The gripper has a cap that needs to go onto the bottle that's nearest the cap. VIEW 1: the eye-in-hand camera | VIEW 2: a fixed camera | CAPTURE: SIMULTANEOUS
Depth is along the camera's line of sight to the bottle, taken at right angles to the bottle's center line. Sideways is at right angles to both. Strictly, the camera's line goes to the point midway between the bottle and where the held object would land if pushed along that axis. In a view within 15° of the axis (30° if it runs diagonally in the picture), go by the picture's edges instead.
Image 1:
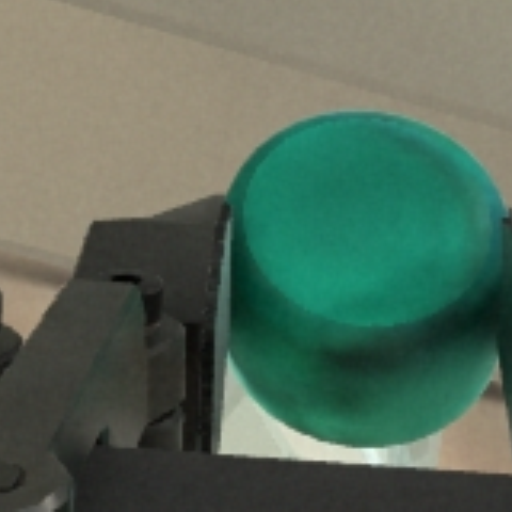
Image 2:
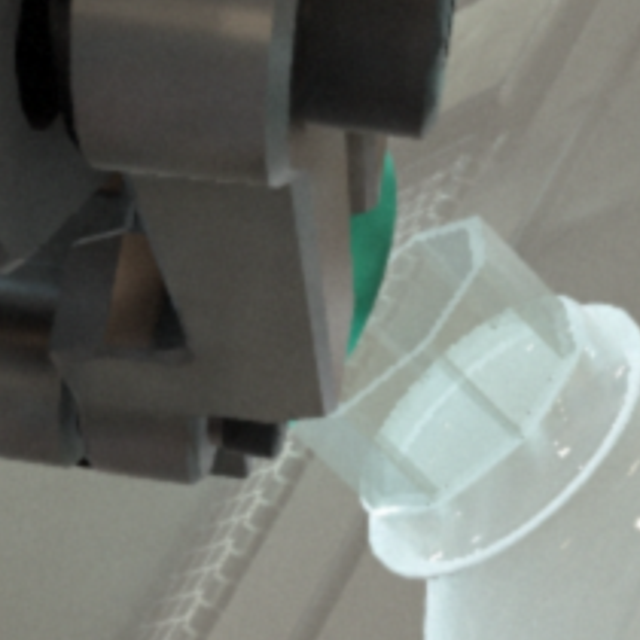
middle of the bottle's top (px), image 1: x=345, y=384
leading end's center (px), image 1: x=359, y=318
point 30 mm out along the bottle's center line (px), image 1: x=469, y=237
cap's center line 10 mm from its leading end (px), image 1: x=363, y=262
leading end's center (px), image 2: x=293, y=284
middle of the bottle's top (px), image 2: x=381, y=318
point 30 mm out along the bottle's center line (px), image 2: x=145, y=84
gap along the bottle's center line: 7.8 mm
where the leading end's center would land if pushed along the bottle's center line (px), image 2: x=351, y=341
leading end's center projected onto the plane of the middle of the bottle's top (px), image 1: x=330, y=354
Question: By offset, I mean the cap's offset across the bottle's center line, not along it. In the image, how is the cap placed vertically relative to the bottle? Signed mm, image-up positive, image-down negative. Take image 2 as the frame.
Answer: -3.3 mm
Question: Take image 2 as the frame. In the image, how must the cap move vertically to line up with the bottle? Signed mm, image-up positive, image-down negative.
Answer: +3.3 mm
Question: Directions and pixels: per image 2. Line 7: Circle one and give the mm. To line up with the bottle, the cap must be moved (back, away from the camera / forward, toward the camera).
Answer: Forward, toward the camera, 1.3 mm
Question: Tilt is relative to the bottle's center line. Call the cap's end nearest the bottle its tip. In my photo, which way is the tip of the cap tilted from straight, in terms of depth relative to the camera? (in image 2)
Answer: Away from the camera
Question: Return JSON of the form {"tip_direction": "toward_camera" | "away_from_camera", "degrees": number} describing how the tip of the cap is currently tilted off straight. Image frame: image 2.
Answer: {"tip_direction": "away_from_camera", "degrees": 12}
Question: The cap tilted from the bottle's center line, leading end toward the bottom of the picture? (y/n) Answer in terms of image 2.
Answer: no
